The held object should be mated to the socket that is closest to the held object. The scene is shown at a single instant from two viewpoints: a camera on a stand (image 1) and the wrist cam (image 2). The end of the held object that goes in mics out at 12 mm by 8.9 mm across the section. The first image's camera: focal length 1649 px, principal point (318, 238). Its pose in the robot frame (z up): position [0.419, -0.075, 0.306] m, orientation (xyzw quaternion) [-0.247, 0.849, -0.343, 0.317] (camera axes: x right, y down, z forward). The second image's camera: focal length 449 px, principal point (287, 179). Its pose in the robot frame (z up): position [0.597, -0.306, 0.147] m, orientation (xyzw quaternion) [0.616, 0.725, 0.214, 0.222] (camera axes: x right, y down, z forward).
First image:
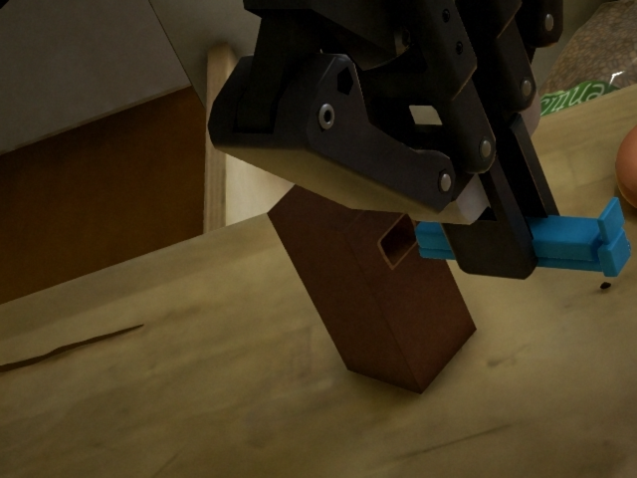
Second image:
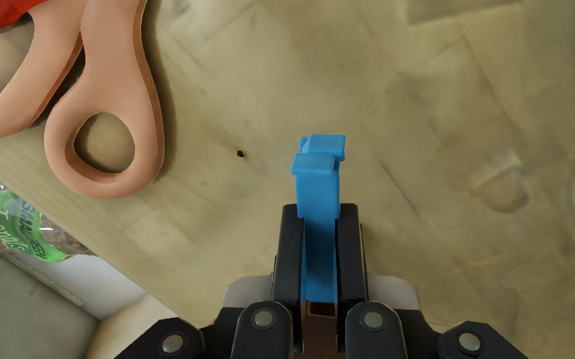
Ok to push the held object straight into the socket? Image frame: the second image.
No. Tilt the held object's tail end 11 degrees right, pivoting on its leading end. Roll it 6 degrees counterclockwise, as seen from its tail end. Shift the held object 2.5 mm right and 2.5 mm to the far side. Then push it straight in.
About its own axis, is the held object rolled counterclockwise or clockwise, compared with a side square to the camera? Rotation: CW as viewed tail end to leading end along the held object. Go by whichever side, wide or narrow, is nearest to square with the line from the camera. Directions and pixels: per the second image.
Clockwise
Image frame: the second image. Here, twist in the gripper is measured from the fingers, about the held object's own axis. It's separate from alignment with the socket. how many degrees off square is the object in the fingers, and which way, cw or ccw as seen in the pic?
5° cw
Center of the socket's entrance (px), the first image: (399, 239)
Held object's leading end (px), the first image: (425, 232)
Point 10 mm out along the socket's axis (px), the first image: (426, 246)
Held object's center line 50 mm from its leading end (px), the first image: (593, 244)
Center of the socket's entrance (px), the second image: (328, 304)
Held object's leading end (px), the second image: (323, 293)
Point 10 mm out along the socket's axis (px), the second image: (333, 285)
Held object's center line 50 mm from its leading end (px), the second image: (318, 169)
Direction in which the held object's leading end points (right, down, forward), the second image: [0.07, 0.81, 0.58]
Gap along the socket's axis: 8.0 mm
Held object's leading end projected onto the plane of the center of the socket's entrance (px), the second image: (319, 308)
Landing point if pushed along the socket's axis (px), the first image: (403, 227)
